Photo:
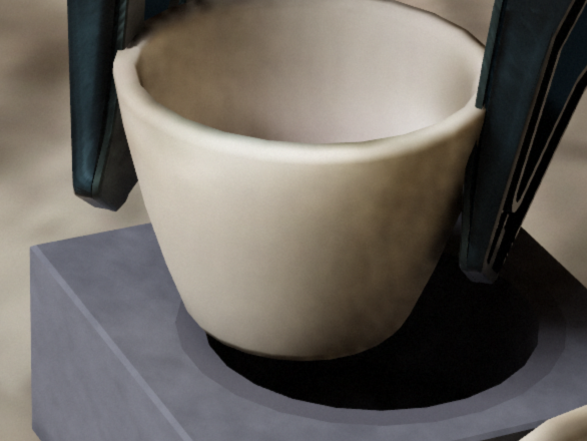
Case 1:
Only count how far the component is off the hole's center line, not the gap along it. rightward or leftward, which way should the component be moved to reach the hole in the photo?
rightward

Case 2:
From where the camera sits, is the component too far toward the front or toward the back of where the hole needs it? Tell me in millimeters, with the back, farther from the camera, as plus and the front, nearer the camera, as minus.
+2 mm

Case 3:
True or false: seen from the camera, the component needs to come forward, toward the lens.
True
